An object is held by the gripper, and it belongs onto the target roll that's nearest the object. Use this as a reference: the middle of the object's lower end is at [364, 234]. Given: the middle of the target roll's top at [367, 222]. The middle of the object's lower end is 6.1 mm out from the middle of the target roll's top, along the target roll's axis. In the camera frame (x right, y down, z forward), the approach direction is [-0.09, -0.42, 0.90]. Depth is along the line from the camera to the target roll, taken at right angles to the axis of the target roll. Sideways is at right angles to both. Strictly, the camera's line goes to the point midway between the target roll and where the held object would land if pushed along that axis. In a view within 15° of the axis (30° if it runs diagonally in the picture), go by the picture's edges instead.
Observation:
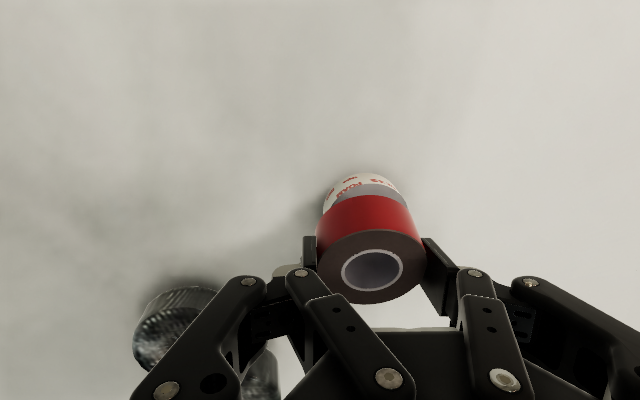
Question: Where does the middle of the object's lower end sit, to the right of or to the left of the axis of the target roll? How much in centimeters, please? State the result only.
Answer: left, 0.40 cm
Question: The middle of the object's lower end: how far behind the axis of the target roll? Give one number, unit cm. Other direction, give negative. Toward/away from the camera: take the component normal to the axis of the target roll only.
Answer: 0.24
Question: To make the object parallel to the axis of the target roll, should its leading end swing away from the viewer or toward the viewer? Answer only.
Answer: away
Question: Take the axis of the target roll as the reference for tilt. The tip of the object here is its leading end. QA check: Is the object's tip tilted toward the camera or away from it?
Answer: The tip is tilted 10° toward the camera.
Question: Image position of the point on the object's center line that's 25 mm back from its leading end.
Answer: [372, 270]
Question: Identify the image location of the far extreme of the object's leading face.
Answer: [379, 265]
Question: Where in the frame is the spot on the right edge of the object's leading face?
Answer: [414, 219]
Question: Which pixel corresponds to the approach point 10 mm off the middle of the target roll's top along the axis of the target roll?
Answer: [372, 231]
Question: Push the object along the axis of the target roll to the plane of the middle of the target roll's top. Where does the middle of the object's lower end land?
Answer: [362, 228]
